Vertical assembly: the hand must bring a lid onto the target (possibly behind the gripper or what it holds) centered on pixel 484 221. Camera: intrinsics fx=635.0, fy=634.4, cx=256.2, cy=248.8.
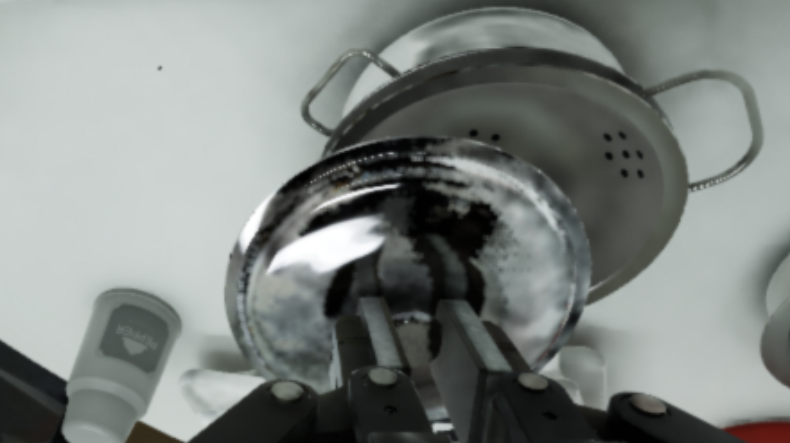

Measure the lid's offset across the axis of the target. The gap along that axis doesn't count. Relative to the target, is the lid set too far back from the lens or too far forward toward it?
Too far back from the lens, 3.1 mm.
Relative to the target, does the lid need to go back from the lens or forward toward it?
Forward toward the lens, 3.1 mm.
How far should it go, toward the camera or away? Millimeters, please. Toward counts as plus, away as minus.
+3.1 mm
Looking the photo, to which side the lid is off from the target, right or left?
Left
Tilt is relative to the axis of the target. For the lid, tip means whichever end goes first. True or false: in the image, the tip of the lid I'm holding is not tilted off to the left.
False
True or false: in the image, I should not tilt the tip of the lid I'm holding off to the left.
True
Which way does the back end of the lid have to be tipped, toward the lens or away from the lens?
Away from the lens
